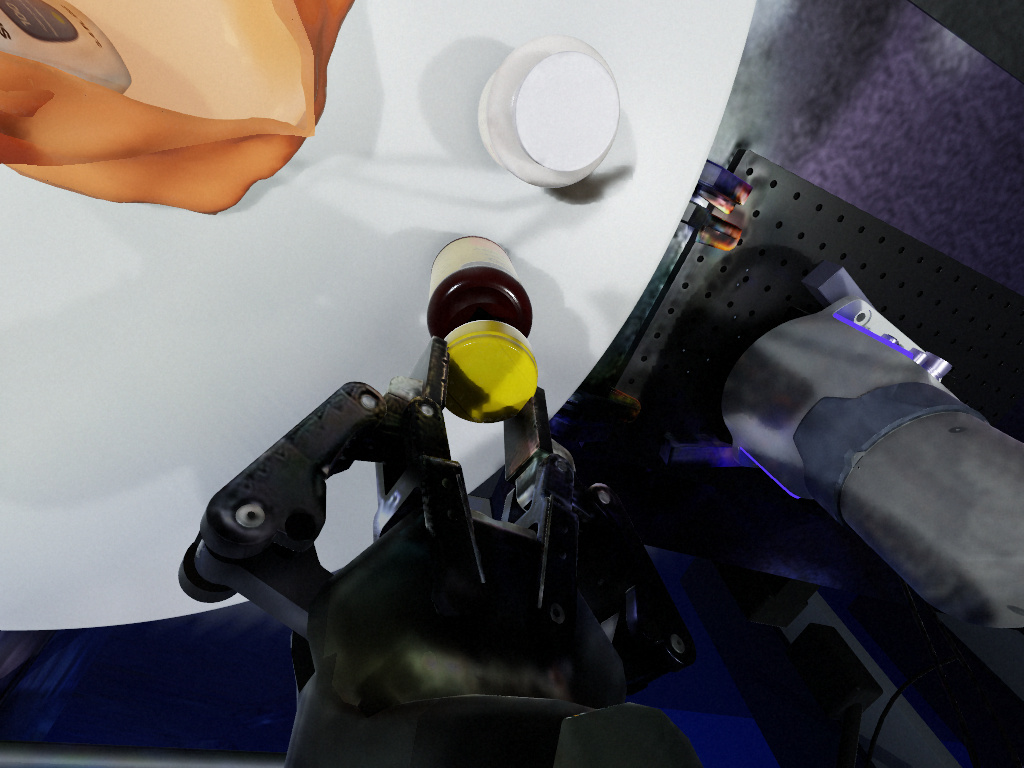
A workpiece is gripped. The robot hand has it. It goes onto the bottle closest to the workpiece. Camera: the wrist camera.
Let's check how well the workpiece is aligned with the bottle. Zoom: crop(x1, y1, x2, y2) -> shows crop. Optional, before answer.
crop(410, 270, 600, 460)
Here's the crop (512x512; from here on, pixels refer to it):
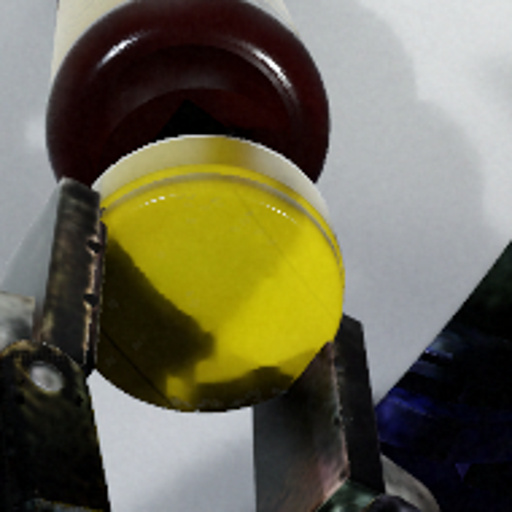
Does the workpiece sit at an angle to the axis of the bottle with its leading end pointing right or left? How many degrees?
right, 4°
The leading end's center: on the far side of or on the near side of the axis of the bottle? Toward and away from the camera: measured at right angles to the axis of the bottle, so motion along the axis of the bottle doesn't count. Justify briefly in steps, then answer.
Leading end at (204, 253), bottle at (199, 187)
Gap along the axis ≈ 12.9 mm
Pushed straight on, it lands at (198, 219)
Its miss has a component of 31.5 px to the far side
Scale that way ≈ 5.82 px/mm
Offset = 31.5 / 5.82 = 5.4 mm
Final answer: far side
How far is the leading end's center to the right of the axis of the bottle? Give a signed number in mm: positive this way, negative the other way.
-1.0
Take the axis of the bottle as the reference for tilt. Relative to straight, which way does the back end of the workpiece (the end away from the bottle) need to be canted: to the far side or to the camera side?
Camera side
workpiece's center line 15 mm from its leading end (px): (205, 308)
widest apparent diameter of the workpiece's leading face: 264 px
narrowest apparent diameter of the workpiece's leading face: 224 px
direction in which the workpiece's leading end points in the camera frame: [-0.06, -0.56, 0.83]
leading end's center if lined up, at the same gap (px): (204, 219)
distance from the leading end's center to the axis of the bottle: 5.5 mm
